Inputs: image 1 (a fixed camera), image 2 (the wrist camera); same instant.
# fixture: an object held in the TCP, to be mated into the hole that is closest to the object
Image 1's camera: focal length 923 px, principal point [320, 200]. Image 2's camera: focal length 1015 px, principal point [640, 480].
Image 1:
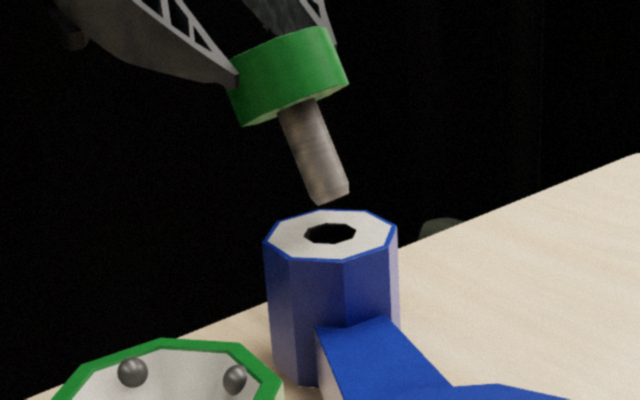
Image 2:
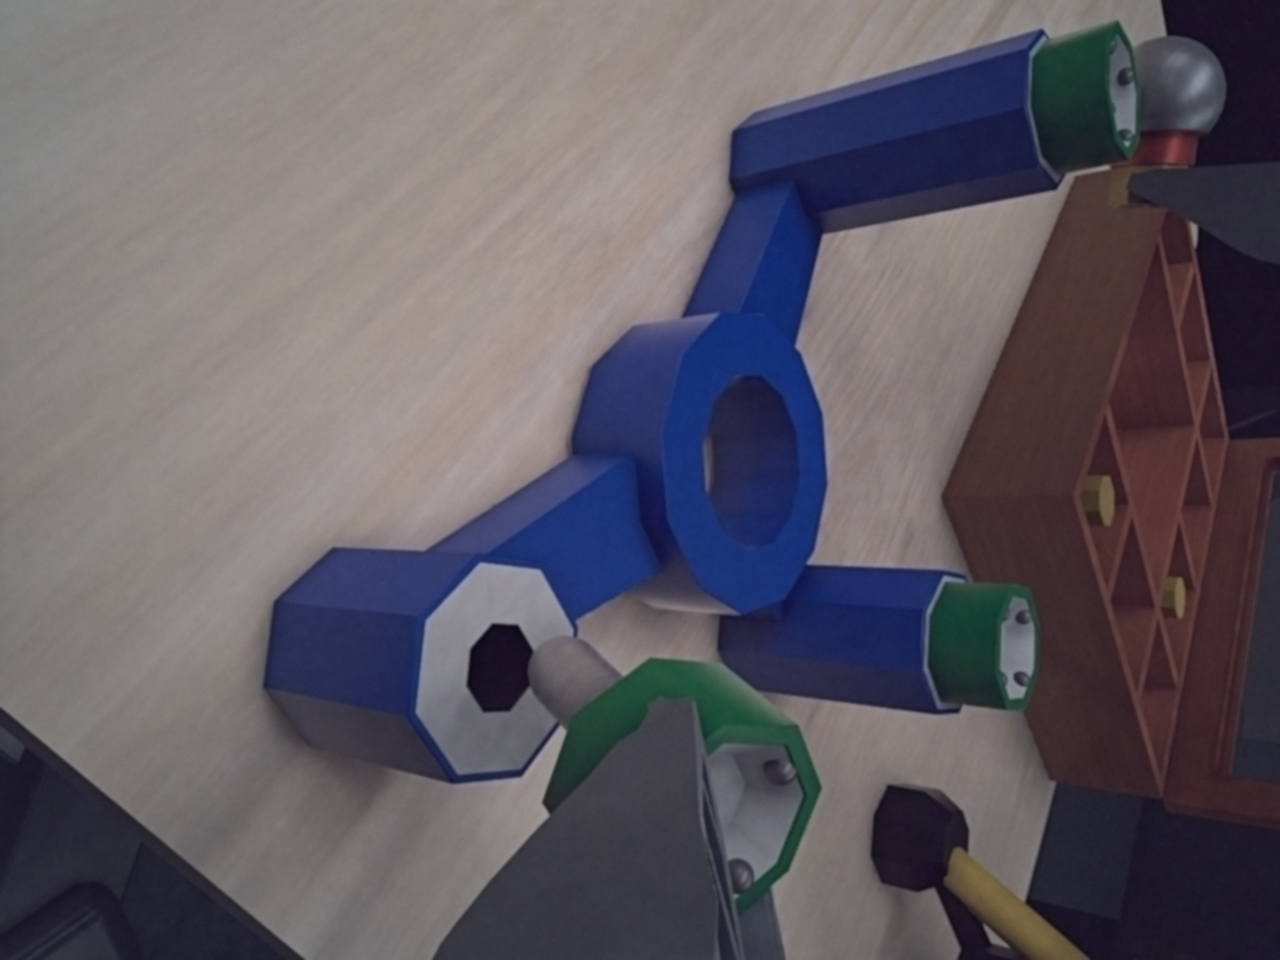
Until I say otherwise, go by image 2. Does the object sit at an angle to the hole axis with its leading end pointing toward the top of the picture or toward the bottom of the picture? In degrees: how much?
23° up

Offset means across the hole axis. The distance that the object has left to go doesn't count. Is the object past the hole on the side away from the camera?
Yes

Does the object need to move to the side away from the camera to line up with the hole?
No

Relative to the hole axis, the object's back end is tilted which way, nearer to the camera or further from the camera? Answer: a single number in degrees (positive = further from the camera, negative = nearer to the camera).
-13

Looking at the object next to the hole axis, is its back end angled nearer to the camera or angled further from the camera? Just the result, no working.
nearer

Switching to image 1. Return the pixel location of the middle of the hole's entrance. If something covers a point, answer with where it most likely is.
[330, 233]

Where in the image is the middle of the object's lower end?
[333, 199]

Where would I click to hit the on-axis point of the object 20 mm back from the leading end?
[306, 132]

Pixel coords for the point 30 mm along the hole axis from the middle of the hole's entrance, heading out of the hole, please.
[323, 131]

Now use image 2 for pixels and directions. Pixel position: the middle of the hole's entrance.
[500, 667]

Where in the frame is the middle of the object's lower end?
[555, 662]

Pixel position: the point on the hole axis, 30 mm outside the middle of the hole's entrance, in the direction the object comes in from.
[644, 688]

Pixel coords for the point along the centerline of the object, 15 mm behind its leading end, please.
[601, 710]

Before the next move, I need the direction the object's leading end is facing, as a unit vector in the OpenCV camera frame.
[-0.52, -0.33, 0.79]

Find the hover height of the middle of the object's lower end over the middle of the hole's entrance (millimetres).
11

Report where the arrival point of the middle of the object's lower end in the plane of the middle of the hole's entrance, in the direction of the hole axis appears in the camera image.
[507, 656]

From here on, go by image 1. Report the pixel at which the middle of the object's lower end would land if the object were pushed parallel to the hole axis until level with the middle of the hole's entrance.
[335, 235]

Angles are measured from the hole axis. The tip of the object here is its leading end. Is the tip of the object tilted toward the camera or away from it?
toward

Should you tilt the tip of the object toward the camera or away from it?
away
